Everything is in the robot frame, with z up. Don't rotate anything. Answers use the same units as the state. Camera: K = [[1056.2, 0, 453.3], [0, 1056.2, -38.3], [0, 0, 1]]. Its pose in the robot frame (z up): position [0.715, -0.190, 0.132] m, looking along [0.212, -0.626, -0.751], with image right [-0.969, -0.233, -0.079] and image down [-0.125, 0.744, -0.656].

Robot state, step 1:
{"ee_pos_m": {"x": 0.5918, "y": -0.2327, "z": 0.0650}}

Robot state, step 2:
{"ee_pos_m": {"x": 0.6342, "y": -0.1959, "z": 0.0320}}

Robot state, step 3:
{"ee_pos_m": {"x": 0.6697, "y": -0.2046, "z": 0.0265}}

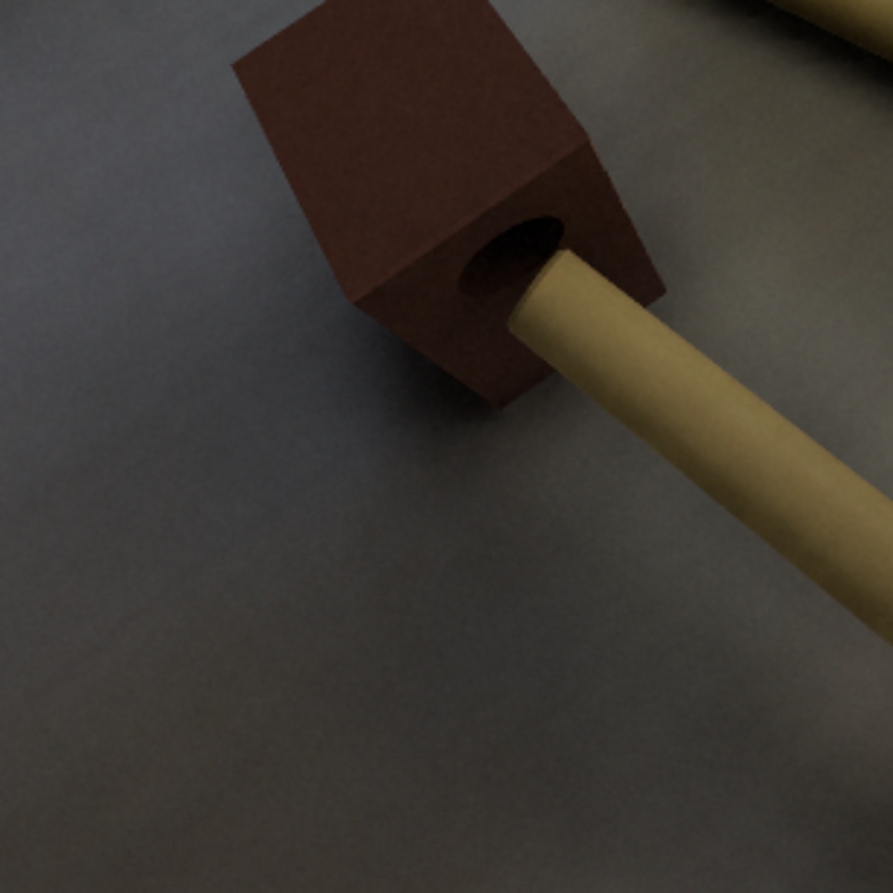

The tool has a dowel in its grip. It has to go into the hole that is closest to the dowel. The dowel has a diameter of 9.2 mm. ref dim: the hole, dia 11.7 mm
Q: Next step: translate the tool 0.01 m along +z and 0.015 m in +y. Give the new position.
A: {"x": 0.6697, "y": -0.1896, "z": 0.0365}

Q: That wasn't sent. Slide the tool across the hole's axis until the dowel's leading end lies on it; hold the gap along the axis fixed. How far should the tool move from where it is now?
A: {"x": 0.0002, "y": 0.0002, "z": -0.0001}

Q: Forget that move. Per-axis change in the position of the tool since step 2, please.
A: {"x": 0.0355, "y": -0.0087, "z": -0.0055}

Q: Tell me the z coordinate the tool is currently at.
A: 0.0265
